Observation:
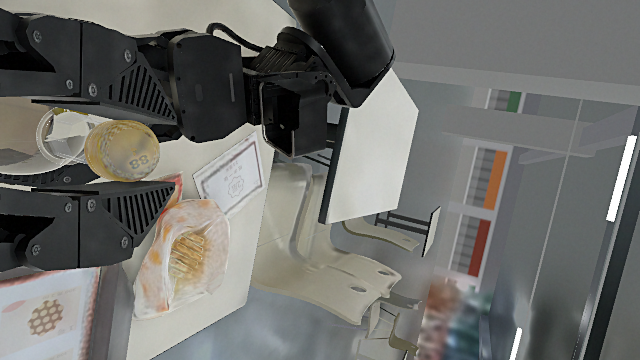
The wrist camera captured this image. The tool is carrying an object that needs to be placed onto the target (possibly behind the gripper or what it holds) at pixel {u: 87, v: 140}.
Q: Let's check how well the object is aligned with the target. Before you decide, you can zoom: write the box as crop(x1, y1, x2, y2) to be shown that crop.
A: crop(20, 80, 150, 210)
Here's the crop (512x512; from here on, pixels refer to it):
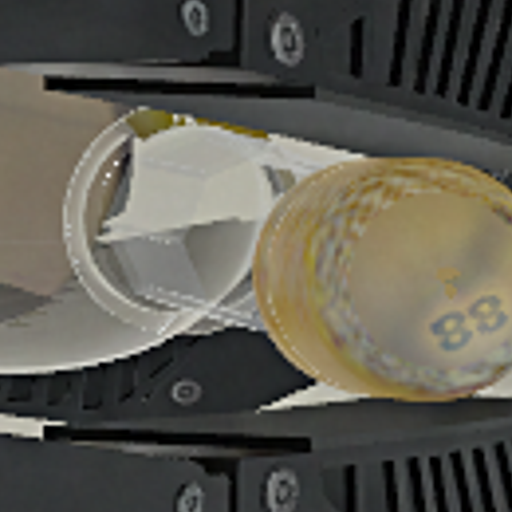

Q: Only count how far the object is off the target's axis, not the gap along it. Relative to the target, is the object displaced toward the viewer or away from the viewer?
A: Away from the viewer

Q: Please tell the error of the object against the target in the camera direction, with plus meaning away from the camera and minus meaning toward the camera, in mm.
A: +3.4 mm

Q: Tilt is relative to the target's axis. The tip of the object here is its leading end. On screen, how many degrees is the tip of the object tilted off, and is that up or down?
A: 4°, down

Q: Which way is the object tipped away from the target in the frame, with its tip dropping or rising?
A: dropping

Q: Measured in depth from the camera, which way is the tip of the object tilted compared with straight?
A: Away from the camera

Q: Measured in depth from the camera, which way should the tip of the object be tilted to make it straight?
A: Toward the camera
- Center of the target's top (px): [267, 238]
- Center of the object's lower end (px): [381, 277]
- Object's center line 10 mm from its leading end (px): [417, 279]
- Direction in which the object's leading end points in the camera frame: [-0.78, -0.07, 0.62]

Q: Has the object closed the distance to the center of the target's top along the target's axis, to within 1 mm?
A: No
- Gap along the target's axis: 1.75 cm
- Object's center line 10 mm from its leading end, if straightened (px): [437, 290]
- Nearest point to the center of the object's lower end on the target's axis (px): [362, 259]
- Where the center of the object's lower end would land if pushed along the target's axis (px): [286, 256]
